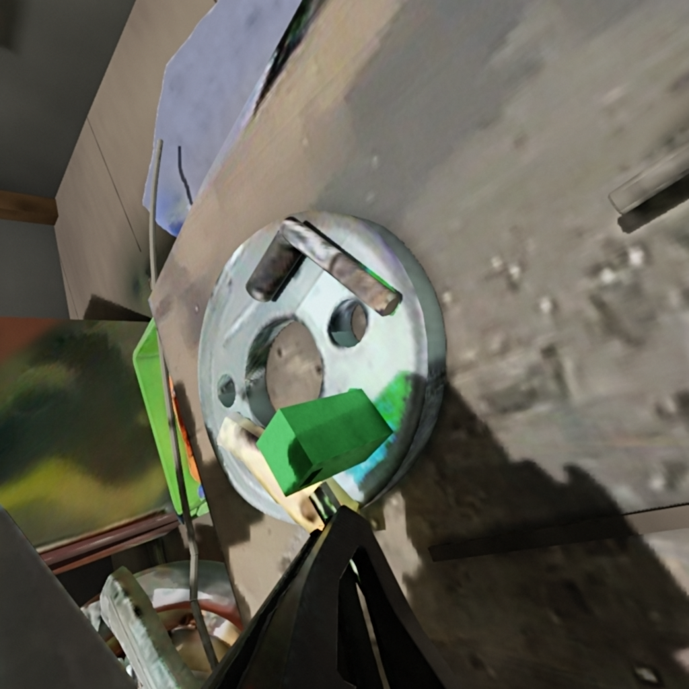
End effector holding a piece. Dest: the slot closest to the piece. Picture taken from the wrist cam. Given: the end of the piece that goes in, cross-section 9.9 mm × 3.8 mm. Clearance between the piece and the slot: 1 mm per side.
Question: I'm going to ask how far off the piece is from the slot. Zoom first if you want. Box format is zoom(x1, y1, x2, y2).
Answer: zoom(270, 450, 370, 550)
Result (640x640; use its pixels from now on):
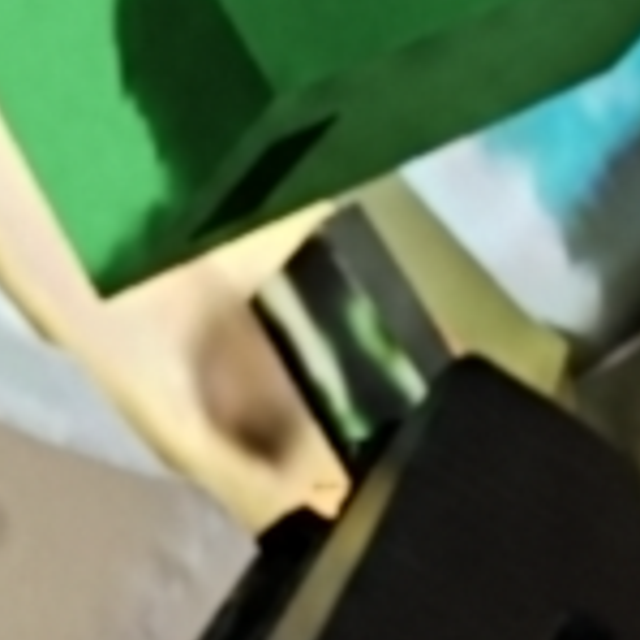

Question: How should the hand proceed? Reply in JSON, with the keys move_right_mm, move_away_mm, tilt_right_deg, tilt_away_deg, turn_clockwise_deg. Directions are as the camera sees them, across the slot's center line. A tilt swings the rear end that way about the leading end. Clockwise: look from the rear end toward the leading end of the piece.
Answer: {"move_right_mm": 0.2, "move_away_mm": -0.6, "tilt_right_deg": 0, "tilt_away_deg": 0, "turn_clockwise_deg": 0}
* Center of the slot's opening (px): [262, 178]
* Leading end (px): [301, 249]
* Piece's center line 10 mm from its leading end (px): [392, 403]
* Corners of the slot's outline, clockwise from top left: [270, 141], [344, 110], [255, 213], [182, 246]
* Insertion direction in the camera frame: [-0.54, -0.72, 0.43]
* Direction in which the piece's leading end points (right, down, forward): [-0.55, -0.72, 0.43]
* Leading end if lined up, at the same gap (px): [302, 245]
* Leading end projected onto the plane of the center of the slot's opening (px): [262, 182]
